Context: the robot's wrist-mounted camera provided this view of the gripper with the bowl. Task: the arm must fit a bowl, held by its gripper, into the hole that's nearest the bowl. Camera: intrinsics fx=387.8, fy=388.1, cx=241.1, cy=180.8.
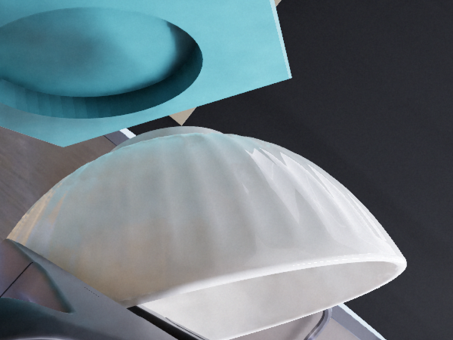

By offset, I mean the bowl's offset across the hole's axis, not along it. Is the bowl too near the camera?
No
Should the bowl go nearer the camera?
Yes
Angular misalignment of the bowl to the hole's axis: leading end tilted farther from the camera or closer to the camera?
Farther
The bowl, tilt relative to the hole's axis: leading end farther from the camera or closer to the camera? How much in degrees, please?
15° farther
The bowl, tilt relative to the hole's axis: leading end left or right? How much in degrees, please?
1° right
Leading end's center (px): (172, 166)
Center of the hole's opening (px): (98, 76)
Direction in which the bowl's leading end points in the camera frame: [-0.24, -0.87, 0.42]
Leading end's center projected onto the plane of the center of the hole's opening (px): (157, 89)
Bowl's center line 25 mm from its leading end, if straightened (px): (183, 226)
